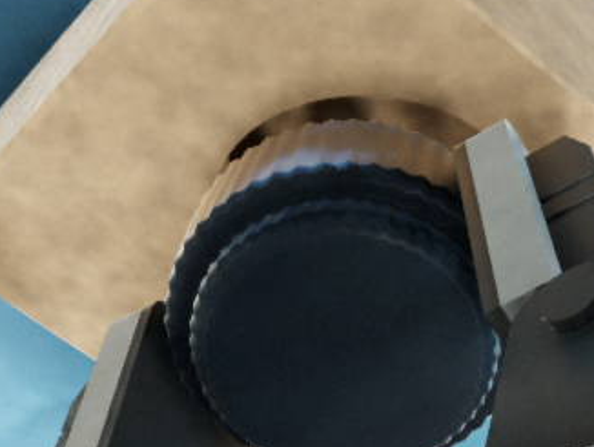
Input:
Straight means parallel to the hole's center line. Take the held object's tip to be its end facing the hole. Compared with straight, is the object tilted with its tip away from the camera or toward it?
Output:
It's tilted with its tip away from the camera.
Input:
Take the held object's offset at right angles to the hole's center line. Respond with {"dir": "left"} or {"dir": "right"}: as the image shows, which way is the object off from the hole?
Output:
{"dir": "left"}
